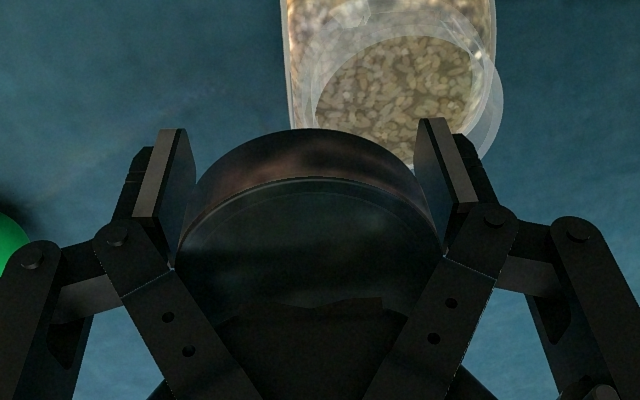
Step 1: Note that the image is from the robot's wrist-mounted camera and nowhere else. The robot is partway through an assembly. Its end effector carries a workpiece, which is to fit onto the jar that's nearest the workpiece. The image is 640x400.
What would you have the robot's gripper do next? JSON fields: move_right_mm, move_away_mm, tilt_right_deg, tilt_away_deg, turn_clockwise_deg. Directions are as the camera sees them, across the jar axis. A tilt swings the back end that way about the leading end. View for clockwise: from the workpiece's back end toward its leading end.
{"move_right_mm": 33.2, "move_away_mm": -8.6, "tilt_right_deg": 0, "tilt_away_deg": 0, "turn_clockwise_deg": 0}

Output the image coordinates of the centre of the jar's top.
(403, 123)

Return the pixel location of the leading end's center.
(307, 232)

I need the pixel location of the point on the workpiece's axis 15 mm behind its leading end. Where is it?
(310, 271)

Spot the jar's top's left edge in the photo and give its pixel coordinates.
(305, 144)

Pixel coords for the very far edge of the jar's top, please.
(413, 200)

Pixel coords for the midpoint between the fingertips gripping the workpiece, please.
(304, 140)

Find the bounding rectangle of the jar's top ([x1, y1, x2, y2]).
[303, 24, 504, 201]

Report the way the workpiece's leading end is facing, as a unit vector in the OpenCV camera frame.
[-0.06, -0.61, 0.79]

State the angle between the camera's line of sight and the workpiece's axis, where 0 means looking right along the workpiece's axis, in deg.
41.1°

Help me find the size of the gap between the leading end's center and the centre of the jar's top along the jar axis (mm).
30.7 mm

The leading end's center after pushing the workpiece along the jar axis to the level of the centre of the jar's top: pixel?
(303, 168)
